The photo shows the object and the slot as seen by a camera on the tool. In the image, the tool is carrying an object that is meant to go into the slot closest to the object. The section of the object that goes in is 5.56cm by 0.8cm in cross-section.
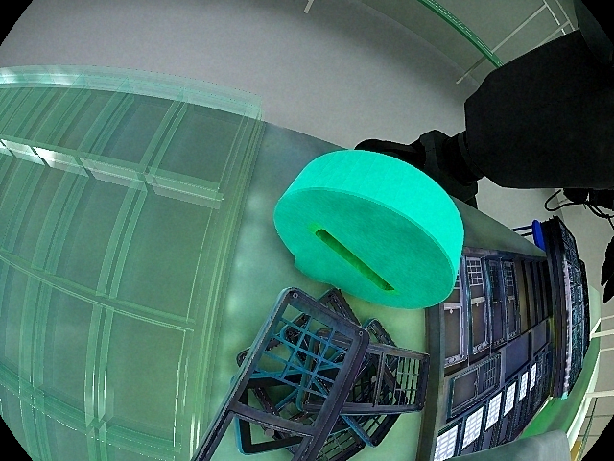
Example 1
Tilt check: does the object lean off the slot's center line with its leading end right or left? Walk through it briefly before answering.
Leading end at [332, 310]
50 mm back along its center line: [288, 404]
If it were straight, that would be at [280, 400]
The difference has a component of 8.8 px right
At about 2.21 px/mm, that's 8.8 / 2.21 = 4.0 mm
Its rear end leans asin(4.0 / 50) = 5° that way, so its leading end points left
Answer: Left

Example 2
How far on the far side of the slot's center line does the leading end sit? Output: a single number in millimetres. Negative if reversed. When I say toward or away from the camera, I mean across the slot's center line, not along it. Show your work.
Leading end at [332, 310], slot at [356, 263]
Gap along the axis ≈ 31.4 mm
Pushed straight in, it lands at [358, 259]
Its miss has a component of 4.2 px toward the camera
Scale that way ≈ 0.82 px/mm
Offset = 4.2 / 0.82 = 5.1 mm
Answer: -5.1

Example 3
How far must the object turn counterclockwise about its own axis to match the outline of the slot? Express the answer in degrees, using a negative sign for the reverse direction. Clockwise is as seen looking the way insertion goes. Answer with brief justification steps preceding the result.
Across its leading end, its midline runs from [290, 284] to [367, 331]
Matched to the slot, that would run from [289, 285] to [367, 331]
So it's rolled about 1° clockwise
Answer: 1
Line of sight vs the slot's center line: 64°
